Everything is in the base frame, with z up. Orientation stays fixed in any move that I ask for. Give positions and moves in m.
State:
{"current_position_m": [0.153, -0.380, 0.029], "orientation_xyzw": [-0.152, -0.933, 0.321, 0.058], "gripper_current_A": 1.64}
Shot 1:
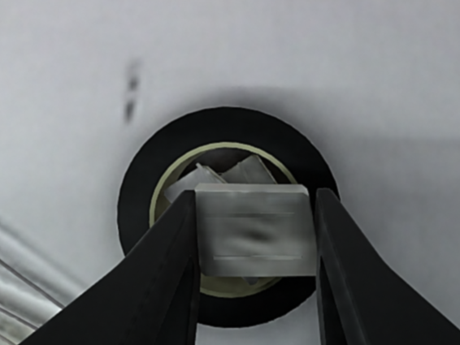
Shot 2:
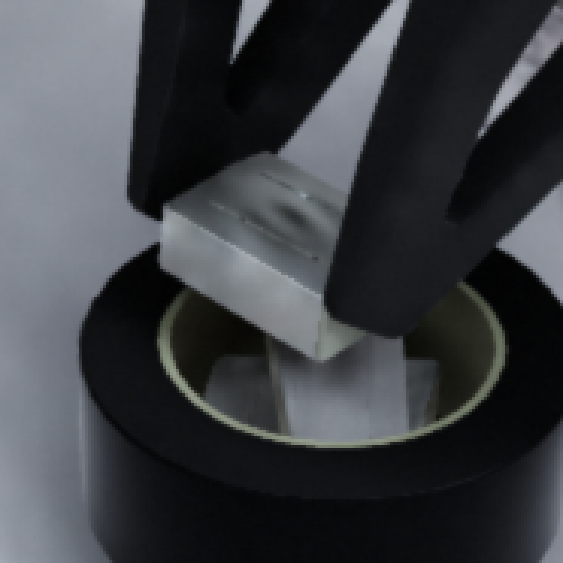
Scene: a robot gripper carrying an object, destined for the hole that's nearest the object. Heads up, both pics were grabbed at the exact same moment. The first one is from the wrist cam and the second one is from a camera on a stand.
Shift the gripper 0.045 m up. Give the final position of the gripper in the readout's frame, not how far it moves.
[0.153, -0.380, 0.074]
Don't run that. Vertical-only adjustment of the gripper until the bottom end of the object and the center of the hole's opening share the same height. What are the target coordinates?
[0.153, -0.380, 0.025]
